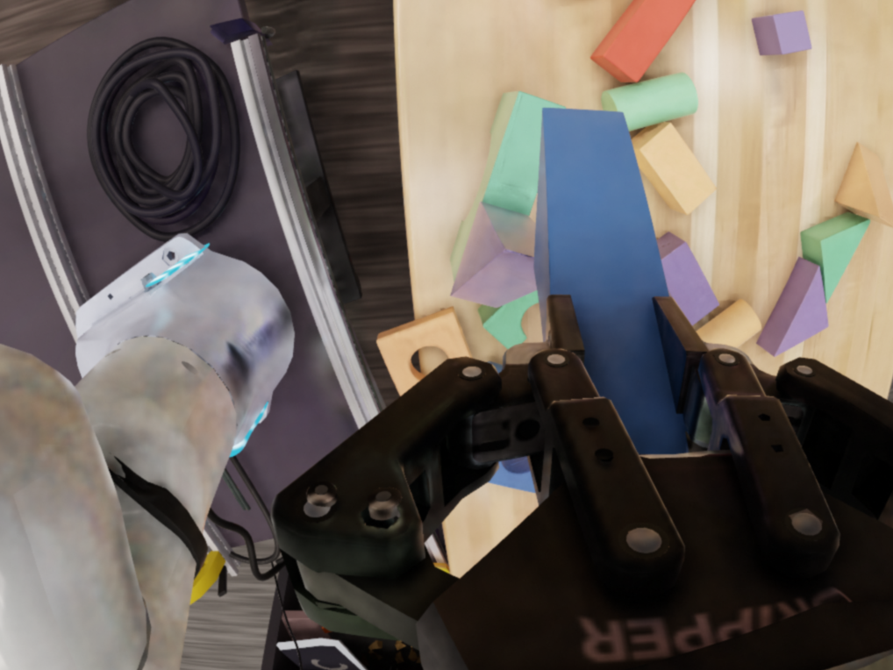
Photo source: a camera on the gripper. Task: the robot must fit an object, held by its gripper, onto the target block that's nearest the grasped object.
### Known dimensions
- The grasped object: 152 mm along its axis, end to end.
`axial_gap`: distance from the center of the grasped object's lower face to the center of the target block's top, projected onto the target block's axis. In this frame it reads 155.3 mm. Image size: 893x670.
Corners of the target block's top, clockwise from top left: (519, 90), (567, 106), (529, 216), (481, 202)
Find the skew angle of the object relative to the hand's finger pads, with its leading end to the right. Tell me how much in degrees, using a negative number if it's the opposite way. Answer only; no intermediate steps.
0
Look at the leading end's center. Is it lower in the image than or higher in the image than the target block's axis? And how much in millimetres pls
2.7 mm lower
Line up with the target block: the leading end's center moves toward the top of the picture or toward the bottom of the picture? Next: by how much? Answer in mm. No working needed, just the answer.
2.7 mm up
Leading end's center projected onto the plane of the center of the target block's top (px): (518, 158)
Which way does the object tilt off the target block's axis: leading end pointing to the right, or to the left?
Right
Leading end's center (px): (577, 191)
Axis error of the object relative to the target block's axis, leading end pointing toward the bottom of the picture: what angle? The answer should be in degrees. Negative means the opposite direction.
-3
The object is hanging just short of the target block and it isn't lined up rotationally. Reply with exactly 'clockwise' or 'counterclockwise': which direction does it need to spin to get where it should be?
clockwise
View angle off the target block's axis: 12°
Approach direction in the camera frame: [-0.20, -0.30, 0.93]
